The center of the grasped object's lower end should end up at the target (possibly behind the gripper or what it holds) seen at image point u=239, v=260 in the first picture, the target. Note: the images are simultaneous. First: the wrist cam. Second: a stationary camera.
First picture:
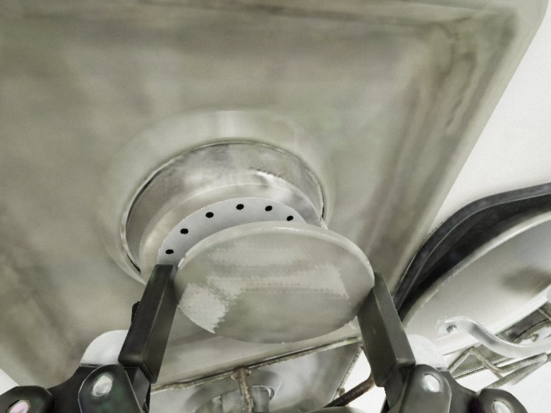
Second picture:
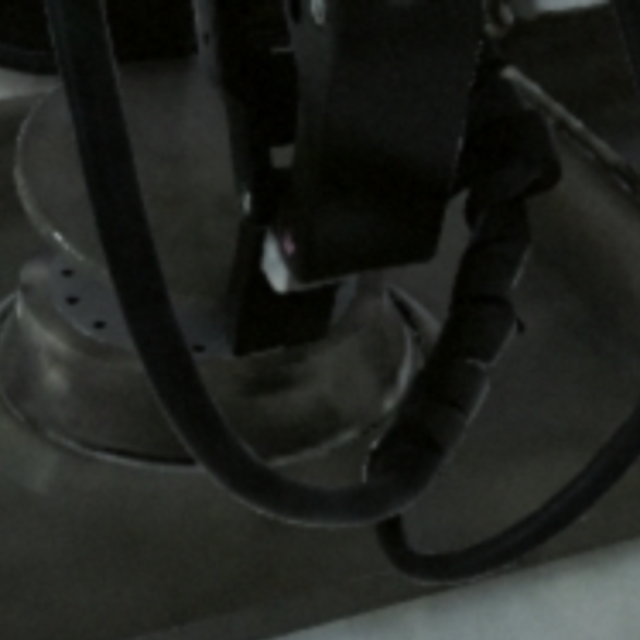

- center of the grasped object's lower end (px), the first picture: (274, 289)
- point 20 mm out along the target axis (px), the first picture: (249, 298)
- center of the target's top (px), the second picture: (204, 273)
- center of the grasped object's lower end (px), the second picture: (204, 185)
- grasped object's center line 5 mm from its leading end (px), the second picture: (207, 168)
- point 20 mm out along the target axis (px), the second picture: (201, 192)
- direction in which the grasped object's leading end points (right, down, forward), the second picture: [-0.21, 0.61, 0.76]
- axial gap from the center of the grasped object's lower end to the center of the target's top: 14.7 mm
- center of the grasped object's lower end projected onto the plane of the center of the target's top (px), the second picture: (206, 243)
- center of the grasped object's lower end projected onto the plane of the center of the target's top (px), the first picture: (265, 264)
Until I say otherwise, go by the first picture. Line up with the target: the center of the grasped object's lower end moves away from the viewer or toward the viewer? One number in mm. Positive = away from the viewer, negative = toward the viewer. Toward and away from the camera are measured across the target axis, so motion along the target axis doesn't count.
-7.7
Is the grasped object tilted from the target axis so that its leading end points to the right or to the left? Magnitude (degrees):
15° right
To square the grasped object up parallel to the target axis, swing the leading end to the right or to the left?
left
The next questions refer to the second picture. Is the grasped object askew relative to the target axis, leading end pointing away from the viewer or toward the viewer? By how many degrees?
13° away
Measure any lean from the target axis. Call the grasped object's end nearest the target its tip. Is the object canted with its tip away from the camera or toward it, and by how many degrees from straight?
Tip away from the camera, 13°
